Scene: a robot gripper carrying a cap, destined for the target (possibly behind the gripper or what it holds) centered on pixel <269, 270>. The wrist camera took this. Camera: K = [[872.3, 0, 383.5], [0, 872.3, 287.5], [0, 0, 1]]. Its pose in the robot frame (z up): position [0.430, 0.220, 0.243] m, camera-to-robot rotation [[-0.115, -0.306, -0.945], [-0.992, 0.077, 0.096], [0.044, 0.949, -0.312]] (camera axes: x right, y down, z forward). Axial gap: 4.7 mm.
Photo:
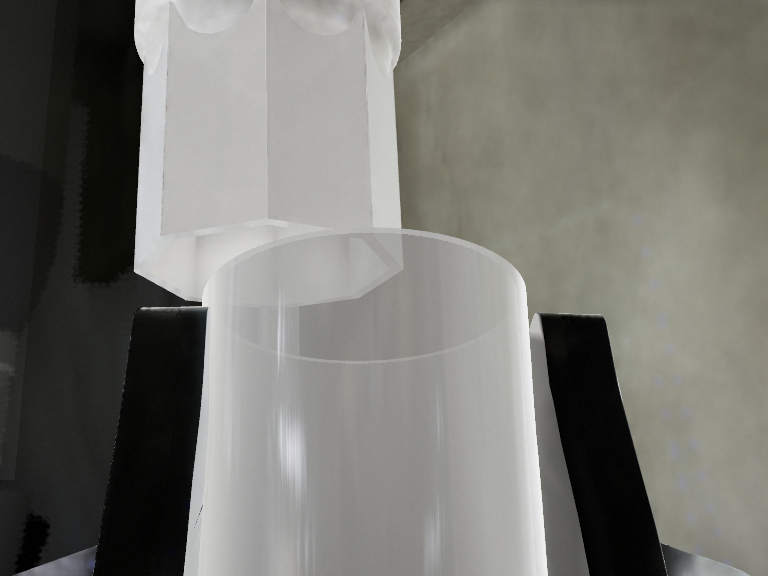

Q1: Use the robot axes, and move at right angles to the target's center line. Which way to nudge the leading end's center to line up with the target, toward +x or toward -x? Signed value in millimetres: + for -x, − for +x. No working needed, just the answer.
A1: -1.5
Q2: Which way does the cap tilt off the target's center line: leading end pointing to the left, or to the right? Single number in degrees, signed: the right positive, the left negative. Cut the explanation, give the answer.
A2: 1
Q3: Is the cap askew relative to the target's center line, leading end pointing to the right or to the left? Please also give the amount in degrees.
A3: 1° right
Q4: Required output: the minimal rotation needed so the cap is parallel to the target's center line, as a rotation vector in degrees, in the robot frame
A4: [0, -8, 0]
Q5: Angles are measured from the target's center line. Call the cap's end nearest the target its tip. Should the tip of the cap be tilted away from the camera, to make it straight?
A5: No
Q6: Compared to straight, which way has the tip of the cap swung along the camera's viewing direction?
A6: Away from the camera
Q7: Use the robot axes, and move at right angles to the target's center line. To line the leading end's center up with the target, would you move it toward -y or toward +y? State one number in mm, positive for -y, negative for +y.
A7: -10.5
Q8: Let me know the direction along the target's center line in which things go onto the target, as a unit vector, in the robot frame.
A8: [0.00, 0.00, -1.00]
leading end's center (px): (365, 306)
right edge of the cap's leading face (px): (522, 306)
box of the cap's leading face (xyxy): [202, 227, 525, 363]
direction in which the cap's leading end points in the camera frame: [-0.03, -0.90, 0.43]
